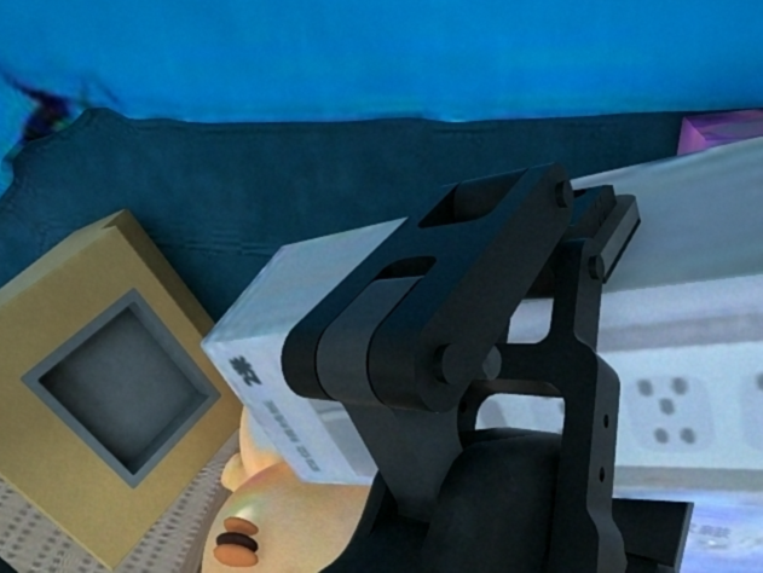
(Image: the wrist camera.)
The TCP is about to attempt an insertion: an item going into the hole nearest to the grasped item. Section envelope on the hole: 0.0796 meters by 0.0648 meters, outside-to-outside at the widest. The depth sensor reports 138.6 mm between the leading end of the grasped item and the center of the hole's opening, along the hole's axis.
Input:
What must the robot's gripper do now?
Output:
Swing the item's back end 10° down in the image and 11° toward the camera, pivoting on its leading end. Shift the item 26.2 mm down in the image and 1.1 mm toward the camera. Then slide it straight in.
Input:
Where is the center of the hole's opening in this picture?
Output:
(133, 388)
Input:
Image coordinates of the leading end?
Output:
(290, 362)
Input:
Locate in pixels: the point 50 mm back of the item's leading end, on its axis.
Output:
(391, 353)
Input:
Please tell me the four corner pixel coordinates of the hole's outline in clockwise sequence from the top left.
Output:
(36, 379), (134, 300), (211, 394), (133, 476)
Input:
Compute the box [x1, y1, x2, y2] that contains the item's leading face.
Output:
[196, 245, 355, 483]
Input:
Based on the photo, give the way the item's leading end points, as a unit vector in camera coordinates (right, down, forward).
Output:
[-0.85, 0.14, 0.51]
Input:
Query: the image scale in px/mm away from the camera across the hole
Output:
1.7
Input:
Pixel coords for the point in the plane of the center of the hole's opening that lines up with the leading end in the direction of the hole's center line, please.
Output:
(147, 344)
